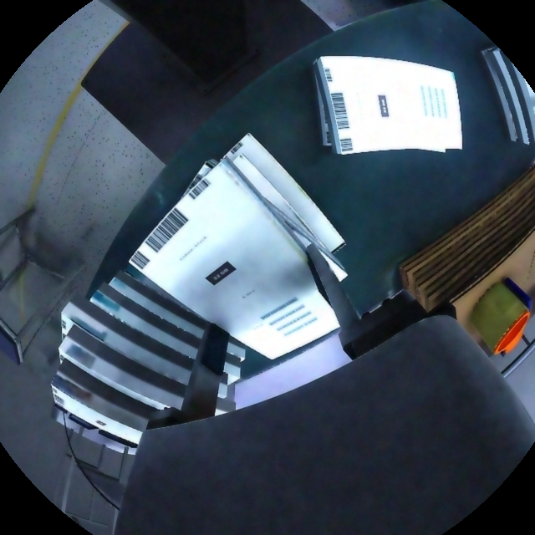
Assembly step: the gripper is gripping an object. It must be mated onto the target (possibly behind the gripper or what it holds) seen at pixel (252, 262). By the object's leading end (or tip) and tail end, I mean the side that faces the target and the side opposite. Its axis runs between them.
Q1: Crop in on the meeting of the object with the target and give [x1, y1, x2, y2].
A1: [80, 130, 380, 430]
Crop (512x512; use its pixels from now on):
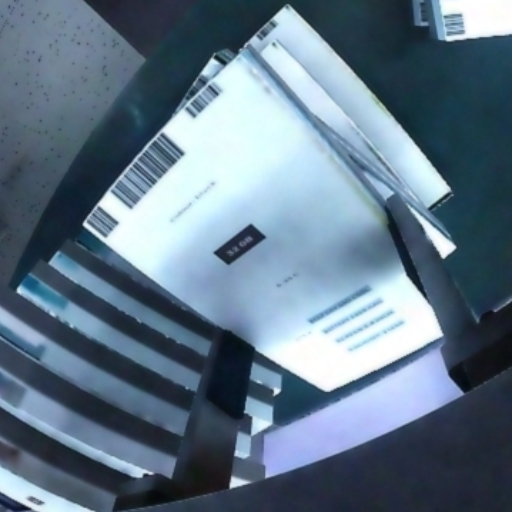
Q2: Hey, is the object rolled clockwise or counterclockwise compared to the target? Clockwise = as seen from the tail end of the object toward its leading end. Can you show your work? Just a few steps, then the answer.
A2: Across its leading end, its midline runs from [229, 291] to [377, 190]
Matched to the target, that would run from [242, 300] to [364, 177]
So it's rolled about 11° clockwise
So: Clockwise
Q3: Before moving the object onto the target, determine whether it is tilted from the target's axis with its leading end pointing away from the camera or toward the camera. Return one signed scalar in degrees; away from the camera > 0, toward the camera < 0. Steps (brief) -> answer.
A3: If it were straight, the object would be seen about 34° from end-on
It's seen about 38° from end-on
Its tail end leans 38 - 34 = 4° away from the camera, so its leading end points toward the camera
So: -4
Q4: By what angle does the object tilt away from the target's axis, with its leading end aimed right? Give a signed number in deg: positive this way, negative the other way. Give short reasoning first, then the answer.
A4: Leading end at [296, 246]
20 mm back along its center line: [296, 277]
If it were straight, that would be at [295, 274]
The difference has a component of 0.9 px right
At about 2.49 px/mm, that's 0.9 / 2.49 = 0.4 mm
Its tail end leans asin(0.4 / 20) = 1° that way, so its leading end points left
So: -1
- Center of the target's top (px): [294, 225]
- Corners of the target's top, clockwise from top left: [215, 51], [457, 247], [348, 339], [121, 203]
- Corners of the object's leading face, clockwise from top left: [249, 43], [453, 288], [323, 358], [105, 192]
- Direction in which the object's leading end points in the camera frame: [-0.06, -0.59, 0.80]
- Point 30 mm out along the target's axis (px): [293, 262]
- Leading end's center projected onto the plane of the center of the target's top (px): [296, 225]
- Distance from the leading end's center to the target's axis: 0.9 mm
